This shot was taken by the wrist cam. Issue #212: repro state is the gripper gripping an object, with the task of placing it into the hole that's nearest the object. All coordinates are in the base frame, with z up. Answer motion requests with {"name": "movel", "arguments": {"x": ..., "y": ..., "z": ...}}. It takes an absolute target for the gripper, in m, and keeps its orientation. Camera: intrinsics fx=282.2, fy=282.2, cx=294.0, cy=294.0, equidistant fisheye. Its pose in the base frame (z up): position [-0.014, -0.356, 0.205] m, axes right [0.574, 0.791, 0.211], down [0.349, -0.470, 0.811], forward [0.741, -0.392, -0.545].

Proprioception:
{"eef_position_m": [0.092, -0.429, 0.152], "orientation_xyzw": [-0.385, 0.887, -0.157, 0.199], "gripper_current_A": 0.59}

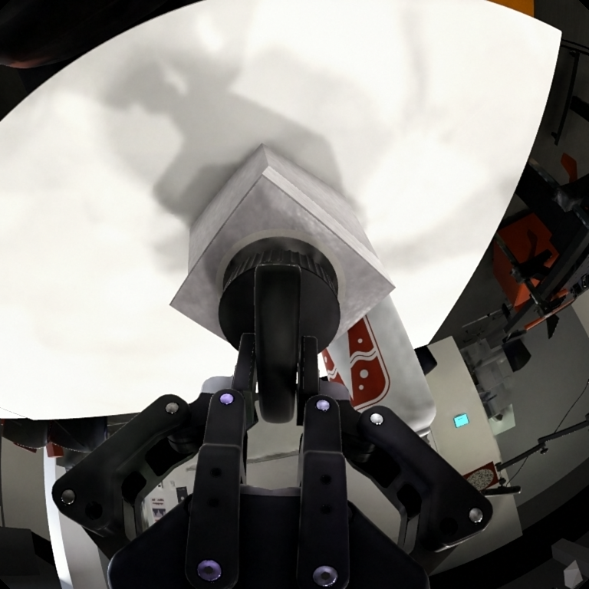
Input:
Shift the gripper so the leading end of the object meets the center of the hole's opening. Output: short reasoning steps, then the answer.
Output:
Now at [0.092, -0.429, 0.152]
Move by [-0.002, 0.003, -0.004]
x: 0.092 - 0.002 = 0.090
y: -0.429 + 0.003 = -0.426
z: 0.152 - 0.004 = 0.148
So: {"name": "movel", "arguments": {"x": 0.090, "y": -0.426, "z": 0.148}}
